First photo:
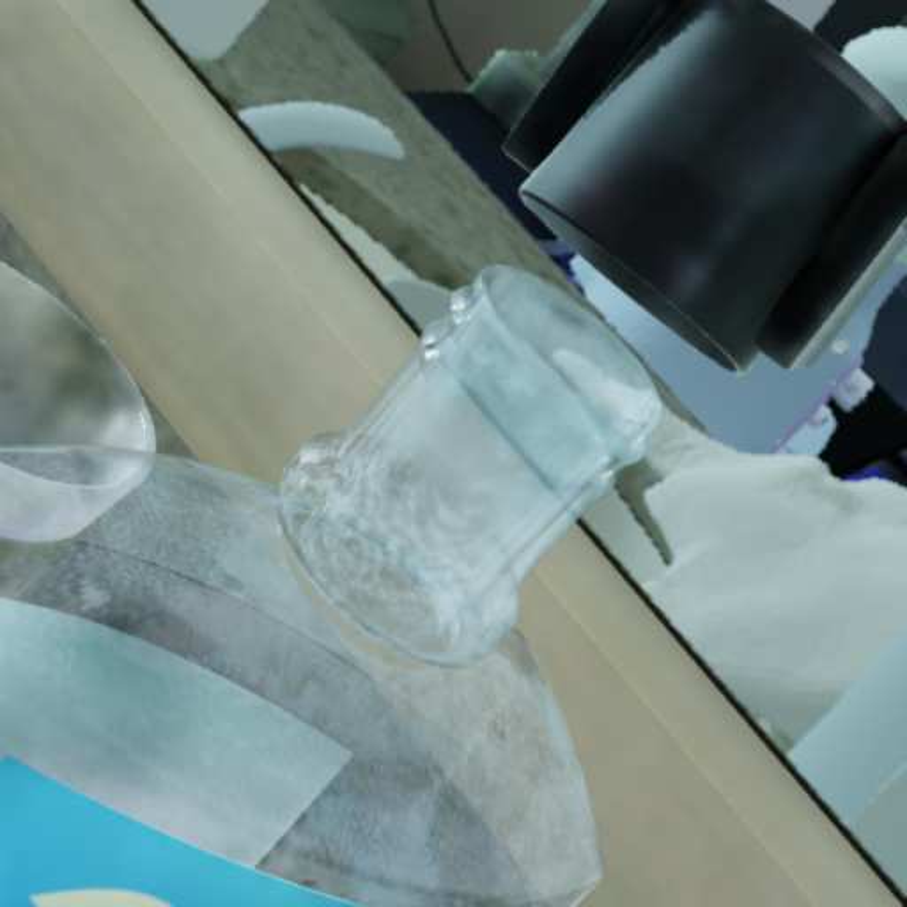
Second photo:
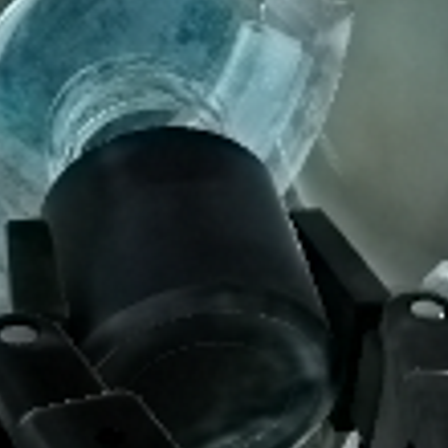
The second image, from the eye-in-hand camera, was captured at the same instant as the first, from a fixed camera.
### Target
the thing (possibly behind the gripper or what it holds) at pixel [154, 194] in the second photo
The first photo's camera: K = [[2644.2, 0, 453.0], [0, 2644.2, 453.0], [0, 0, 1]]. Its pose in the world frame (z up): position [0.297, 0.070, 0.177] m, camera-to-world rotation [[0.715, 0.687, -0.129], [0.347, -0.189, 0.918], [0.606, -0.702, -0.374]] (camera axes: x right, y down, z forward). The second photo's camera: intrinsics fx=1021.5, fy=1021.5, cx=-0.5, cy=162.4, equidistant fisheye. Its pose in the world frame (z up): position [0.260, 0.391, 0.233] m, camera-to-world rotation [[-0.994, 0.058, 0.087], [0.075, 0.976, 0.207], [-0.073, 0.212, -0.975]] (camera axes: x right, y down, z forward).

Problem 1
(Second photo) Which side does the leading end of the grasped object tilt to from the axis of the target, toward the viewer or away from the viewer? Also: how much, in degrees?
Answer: Toward, 21.1°

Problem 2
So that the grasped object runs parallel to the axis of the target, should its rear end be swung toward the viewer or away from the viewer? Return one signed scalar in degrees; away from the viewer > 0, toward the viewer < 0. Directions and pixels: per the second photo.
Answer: -21.1

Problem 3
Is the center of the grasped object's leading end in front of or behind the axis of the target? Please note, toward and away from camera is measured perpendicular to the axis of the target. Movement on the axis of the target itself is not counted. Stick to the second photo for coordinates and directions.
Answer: Behind

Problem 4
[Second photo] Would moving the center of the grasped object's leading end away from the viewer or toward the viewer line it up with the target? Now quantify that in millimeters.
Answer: Toward, 3 mm
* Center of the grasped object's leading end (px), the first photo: (628, 285)
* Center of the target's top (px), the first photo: (575, 344)
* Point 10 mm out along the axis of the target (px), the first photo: (618, 294)
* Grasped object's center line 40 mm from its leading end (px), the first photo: (803, 74)
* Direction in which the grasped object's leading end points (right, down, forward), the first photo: [-0.64, 0.77, 0.02]
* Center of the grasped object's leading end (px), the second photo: (160, 228)
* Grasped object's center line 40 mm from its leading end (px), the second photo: (203, 394)
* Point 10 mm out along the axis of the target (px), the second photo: (158, 208)
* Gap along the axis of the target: 11 mm
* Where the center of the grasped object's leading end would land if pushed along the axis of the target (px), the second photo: (155, 211)
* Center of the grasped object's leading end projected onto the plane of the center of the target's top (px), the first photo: (581, 340)
